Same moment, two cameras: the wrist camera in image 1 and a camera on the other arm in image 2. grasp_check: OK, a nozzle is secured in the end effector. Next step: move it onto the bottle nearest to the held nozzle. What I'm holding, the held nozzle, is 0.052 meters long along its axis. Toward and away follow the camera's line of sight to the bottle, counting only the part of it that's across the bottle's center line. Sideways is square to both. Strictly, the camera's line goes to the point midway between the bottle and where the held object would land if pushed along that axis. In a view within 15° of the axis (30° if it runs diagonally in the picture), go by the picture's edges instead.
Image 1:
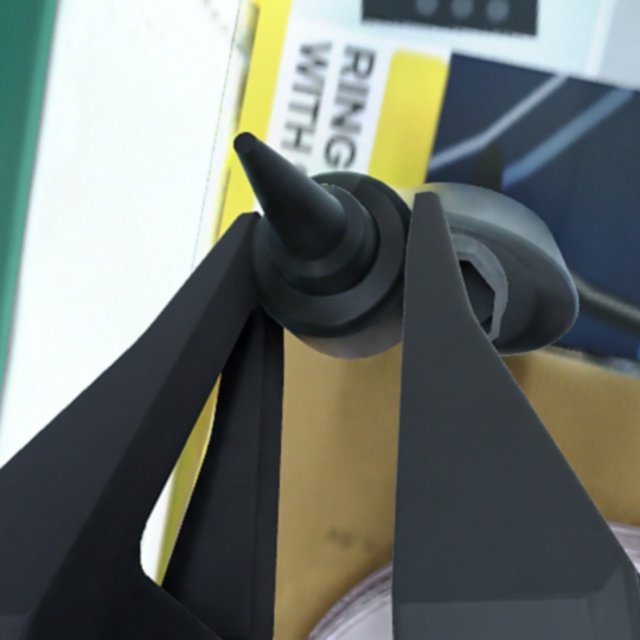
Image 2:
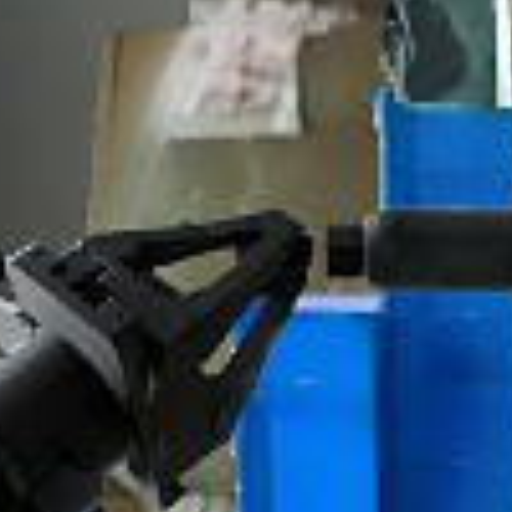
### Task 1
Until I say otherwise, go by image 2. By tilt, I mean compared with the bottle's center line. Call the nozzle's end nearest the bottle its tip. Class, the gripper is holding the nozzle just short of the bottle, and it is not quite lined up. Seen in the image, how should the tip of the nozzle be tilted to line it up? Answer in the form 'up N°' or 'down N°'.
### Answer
up 18°

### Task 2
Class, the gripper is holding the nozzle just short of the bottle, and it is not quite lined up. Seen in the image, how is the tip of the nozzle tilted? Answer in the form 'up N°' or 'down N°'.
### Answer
down 18°

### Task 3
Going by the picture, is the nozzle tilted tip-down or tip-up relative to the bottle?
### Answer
tip-down

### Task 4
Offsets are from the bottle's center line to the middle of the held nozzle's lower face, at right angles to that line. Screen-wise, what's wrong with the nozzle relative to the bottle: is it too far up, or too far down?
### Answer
It's too far down on the screen.

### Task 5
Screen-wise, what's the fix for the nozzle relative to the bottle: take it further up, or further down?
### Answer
Take it further up on the screen.

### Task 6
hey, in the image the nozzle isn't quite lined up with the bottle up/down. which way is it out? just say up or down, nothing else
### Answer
down

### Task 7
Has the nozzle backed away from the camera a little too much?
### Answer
Yes

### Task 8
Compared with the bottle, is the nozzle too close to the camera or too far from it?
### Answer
Too far

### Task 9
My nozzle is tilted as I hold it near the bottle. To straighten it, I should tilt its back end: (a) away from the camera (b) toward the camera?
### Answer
b

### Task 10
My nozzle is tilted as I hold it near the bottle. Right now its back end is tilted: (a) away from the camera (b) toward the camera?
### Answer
a

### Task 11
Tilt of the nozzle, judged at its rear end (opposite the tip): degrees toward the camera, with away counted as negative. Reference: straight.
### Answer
-21°
